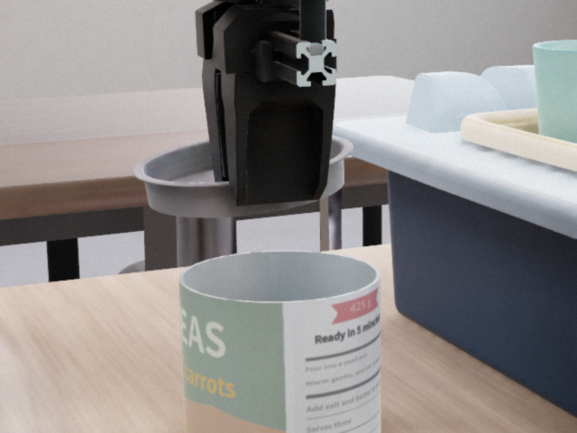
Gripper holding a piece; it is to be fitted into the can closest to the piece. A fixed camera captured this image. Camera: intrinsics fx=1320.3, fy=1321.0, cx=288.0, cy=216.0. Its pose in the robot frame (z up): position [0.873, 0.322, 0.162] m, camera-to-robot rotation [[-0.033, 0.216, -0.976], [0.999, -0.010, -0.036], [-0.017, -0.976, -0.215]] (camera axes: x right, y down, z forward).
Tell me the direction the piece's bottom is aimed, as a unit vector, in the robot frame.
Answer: [-0.04, 0.08, -1.00]
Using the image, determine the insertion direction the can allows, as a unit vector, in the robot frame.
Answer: [0.00, 0.00, -1.00]
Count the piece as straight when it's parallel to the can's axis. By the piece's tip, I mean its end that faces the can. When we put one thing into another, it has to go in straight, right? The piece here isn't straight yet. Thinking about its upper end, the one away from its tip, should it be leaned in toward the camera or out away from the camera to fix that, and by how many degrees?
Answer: Out away from the camera, 2.2 degrees.
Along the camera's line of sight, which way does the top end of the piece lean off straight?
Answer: Toward the camera
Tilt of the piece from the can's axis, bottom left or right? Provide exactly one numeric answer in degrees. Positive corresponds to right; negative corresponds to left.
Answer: 5.0
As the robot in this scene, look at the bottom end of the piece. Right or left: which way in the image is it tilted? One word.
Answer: right
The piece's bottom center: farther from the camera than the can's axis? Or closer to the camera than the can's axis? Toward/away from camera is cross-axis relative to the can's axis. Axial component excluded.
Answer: closer
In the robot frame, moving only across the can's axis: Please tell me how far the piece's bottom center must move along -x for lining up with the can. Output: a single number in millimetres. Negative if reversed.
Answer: 9.9
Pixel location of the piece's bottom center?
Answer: (247, 190)
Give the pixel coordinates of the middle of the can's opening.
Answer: (279, 274)
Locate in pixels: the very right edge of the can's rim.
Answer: (377, 272)
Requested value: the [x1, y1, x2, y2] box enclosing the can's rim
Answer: [183, 251, 376, 301]
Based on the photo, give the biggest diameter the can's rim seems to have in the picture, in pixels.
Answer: 193
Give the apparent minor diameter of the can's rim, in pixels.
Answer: 50
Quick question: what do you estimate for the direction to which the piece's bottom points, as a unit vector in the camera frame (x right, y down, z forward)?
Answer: [0.10, 0.96, 0.25]
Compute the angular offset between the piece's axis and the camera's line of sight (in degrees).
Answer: 76.6
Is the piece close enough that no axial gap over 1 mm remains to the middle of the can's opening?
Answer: no
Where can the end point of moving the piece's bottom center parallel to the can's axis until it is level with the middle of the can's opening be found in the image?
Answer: (249, 283)
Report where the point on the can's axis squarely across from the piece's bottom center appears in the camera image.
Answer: (277, 184)
